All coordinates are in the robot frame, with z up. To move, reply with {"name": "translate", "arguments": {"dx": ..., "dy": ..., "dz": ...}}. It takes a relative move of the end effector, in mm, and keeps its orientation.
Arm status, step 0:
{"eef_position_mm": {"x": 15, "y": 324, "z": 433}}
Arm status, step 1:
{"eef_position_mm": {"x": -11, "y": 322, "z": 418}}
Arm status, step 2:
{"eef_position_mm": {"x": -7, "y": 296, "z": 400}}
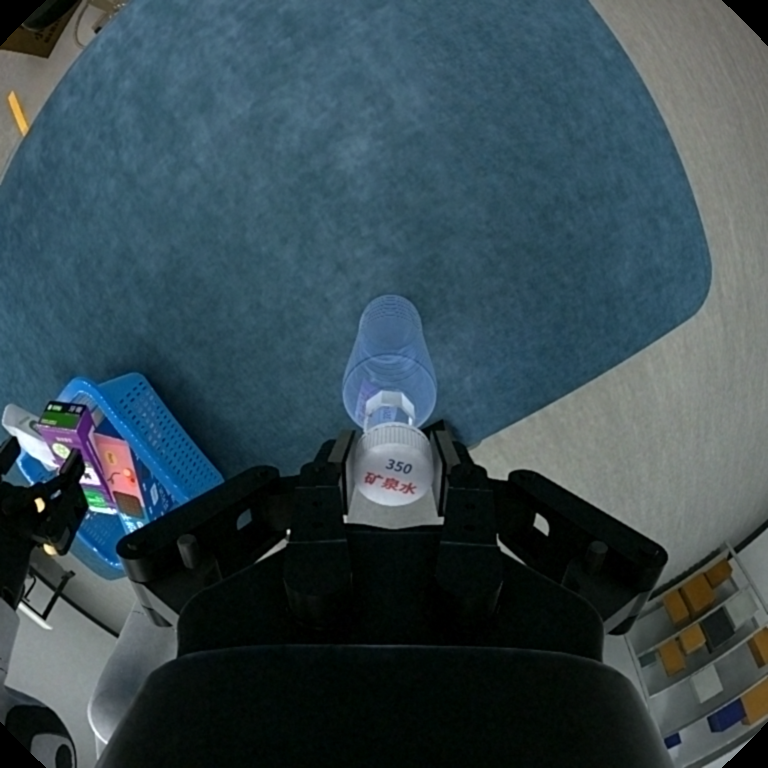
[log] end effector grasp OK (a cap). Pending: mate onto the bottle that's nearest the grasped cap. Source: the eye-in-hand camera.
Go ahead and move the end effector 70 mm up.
{"name": "translate", "arguments": {"dx": 0, "dy": 0, "dz": 70}}
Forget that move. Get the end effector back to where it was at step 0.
{"name": "translate", "arguments": {"dx": 22, "dy": 28, "dz": 33}}
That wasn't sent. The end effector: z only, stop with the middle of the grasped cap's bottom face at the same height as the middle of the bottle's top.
{"name": "translate", "arguments": {"dx": 0, "dy": 0, "dz": -30}}
